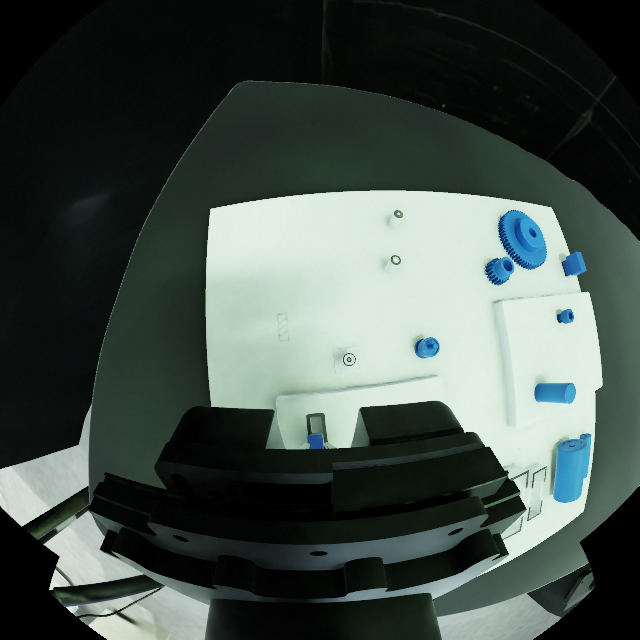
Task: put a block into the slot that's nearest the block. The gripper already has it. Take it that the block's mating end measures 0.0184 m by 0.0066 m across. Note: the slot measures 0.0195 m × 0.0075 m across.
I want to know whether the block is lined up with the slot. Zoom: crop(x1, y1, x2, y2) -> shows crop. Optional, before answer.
crop(260, 390, 360, 490)
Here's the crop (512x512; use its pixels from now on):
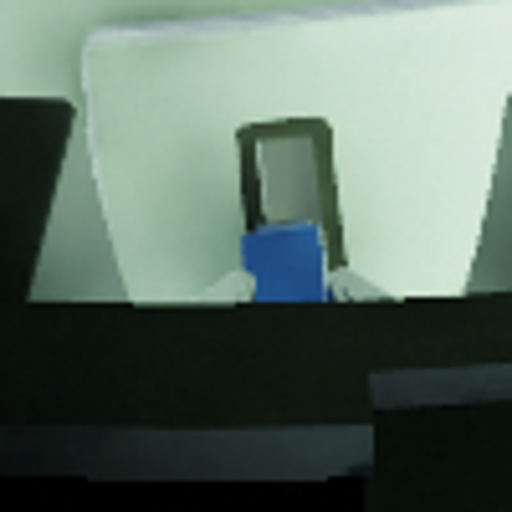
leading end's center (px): (293, 286)
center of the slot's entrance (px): (292, 210)
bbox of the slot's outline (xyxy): [255, 135, 328, 283]
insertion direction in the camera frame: [0.00, 0.19, 0.98]
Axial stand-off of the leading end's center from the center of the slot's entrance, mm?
Hard to tell when looking along the axis: about 0 to 15 mm. A side view would help.
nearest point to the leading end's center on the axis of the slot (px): (292, 211)
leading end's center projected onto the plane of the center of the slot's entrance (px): (293, 284)
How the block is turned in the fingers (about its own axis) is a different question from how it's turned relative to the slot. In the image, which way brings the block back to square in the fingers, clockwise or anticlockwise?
clockwise
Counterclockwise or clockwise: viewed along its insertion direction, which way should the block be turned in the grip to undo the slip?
It should be turned clockwise in the grip.
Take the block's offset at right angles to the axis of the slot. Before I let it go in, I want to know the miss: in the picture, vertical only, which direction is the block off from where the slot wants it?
Down
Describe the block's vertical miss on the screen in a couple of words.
Too far down
